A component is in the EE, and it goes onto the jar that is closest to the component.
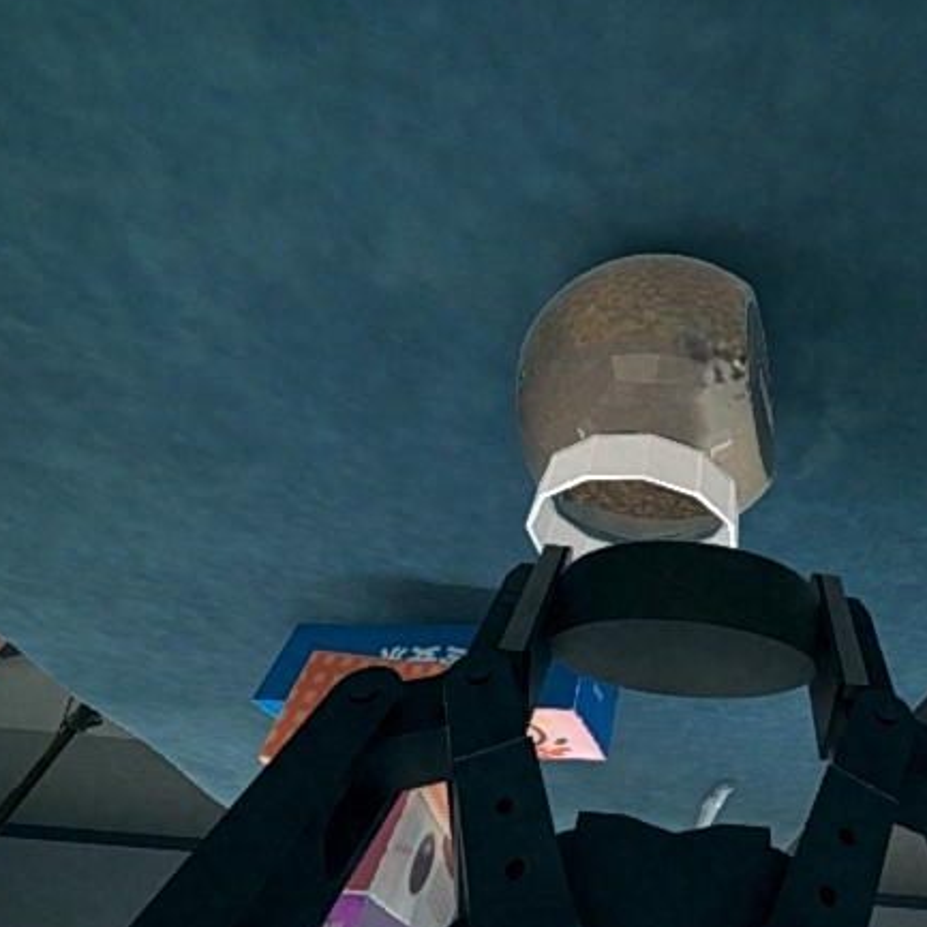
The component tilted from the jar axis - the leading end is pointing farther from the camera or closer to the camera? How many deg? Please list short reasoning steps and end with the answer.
Leading end at (689, 594)
10 mm back along its center line: (685, 634)
If it were straight, that would be at (686, 632)
The difference has a component of 2.6 px farther from the camera
At about 1.87 px/mm, that's 2.6 / 1.87 = 1.4 mm
Its tail end leans asin(1.4 / 10) = 8° that way, so its leading end points closer to the camera
Answer: 8° closer
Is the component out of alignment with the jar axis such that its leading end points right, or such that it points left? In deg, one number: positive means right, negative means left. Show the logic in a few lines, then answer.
Leading end at (689, 594)
10 mm back along its center line: (685, 634)
If it were straight, that would be at (686, 632)
The difference has a component of 0.1 px left
At about 4.02 px/mm, that's 0.1 / 4.02 = 0.0 mm
Its tail end leans asin(0.0 / 10) = 0° that way
Answer: 0
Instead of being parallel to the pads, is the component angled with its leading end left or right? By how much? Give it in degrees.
0°
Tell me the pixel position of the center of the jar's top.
(633, 540)
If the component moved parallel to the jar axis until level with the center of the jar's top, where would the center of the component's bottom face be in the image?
(694, 546)
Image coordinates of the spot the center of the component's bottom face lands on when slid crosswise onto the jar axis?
(624, 588)
